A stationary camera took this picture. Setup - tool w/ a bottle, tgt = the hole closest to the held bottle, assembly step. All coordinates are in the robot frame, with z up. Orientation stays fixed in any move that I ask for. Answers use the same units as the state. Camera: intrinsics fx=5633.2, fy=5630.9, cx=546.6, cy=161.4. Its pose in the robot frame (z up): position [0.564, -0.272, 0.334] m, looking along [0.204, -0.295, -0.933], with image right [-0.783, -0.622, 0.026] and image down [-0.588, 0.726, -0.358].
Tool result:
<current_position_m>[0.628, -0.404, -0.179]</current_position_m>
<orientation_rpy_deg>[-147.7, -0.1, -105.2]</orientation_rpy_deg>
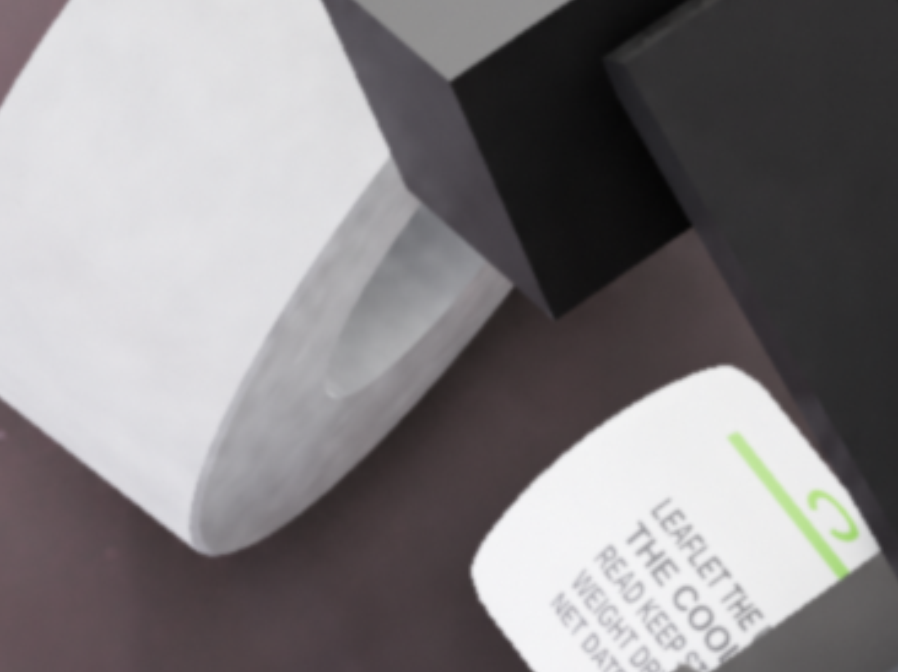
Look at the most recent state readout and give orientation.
[-147.7, -0.1, -105.2]
